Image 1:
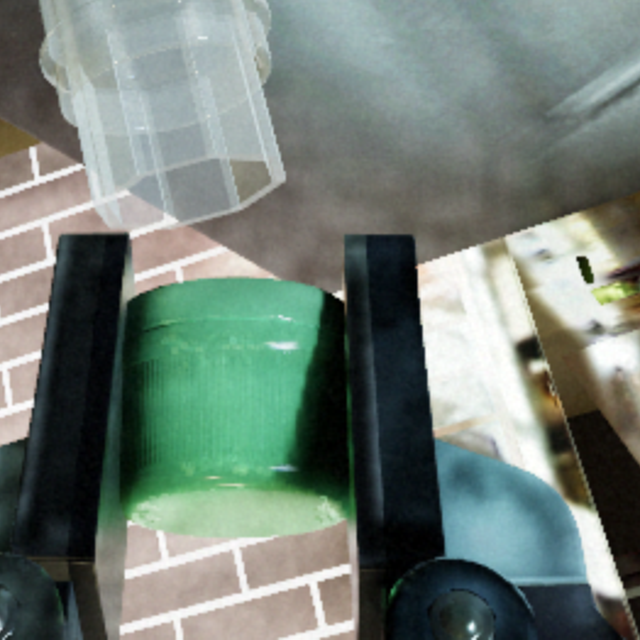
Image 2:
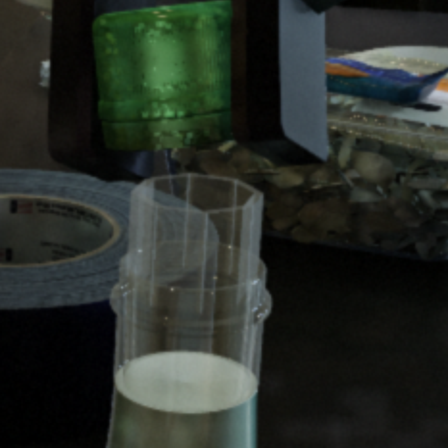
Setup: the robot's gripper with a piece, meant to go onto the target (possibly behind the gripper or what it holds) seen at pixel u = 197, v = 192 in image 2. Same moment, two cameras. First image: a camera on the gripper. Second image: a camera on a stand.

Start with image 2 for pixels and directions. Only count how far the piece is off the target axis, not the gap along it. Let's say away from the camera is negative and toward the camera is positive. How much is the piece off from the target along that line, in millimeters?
+9 mm

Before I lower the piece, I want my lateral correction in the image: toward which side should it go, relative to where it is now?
The right.

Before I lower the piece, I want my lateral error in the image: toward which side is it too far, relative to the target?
The left.

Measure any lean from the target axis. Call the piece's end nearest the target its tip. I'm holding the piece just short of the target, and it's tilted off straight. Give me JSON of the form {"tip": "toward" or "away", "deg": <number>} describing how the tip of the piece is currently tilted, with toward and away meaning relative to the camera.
{"tip": "toward", "deg": 9}

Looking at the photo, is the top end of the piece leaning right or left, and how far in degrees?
Left, 10°
